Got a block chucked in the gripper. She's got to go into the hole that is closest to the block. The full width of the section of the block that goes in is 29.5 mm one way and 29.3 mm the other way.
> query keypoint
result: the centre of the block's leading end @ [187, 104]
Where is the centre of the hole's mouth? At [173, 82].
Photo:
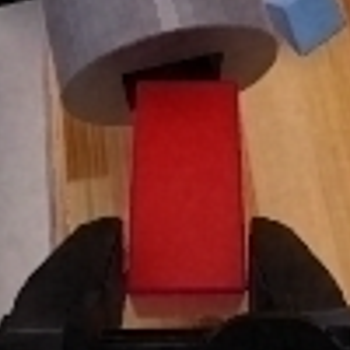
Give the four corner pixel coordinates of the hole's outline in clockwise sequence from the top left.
[121, 74], [223, 50], [218, 89], [129, 111]

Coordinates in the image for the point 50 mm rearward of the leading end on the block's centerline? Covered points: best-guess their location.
[187, 267]

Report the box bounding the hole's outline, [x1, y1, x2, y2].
[121, 50, 223, 111]

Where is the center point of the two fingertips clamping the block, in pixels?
[186, 252]

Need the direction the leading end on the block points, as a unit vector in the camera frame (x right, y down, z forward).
[-0.03, -0.85, 0.53]

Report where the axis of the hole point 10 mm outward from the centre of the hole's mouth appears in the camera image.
[182, 112]

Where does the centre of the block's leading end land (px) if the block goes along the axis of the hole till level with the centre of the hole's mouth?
[182, 84]

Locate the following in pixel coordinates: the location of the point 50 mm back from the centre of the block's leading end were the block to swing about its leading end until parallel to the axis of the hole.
[233, 265]

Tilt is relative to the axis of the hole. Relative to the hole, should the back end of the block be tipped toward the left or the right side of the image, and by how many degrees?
Toward the right side, 14 degrees

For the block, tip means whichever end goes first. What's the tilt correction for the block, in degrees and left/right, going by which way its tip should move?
14° left

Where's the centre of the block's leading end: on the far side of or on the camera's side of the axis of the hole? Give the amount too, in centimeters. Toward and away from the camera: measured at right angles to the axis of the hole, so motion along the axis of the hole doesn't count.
Can't tell exactly from this view: probably between 0.1 cm to the camera's side and 1.1 cm to the far side. I'd look again from closer, or from another side.

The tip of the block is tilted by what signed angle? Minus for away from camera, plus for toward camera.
-10°

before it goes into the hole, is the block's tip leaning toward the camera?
no

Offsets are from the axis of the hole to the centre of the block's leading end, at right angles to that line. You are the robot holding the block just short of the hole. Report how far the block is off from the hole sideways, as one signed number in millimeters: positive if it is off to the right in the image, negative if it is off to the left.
+2 mm

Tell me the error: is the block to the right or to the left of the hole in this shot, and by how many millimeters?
To the right, 2 millimeters

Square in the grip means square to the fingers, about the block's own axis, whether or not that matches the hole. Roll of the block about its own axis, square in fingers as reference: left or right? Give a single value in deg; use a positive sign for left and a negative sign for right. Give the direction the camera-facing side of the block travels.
0
